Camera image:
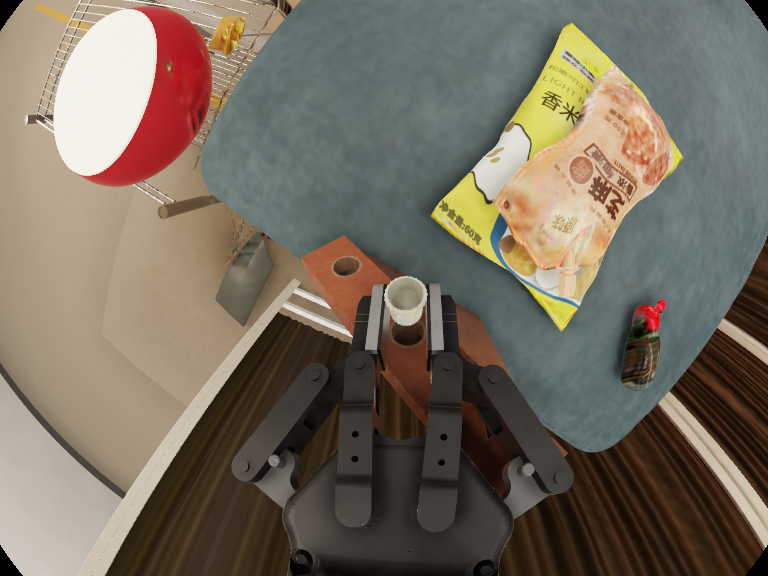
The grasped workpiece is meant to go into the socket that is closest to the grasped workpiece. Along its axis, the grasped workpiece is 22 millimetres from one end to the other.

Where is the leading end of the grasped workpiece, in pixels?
[406, 312]

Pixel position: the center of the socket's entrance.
[407, 331]

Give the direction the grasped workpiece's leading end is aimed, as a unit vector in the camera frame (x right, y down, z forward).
[0.10, 0.48, 0.87]

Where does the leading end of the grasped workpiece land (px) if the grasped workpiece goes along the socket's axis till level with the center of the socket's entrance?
[407, 331]

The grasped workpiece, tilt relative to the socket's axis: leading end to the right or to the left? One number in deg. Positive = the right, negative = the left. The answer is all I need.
1

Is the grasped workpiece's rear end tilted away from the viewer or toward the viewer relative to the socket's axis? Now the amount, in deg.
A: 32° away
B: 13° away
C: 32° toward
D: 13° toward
D

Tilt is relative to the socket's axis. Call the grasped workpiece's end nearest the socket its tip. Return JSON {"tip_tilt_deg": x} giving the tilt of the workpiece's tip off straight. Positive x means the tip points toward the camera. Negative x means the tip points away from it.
{"tip_tilt_deg": -13}
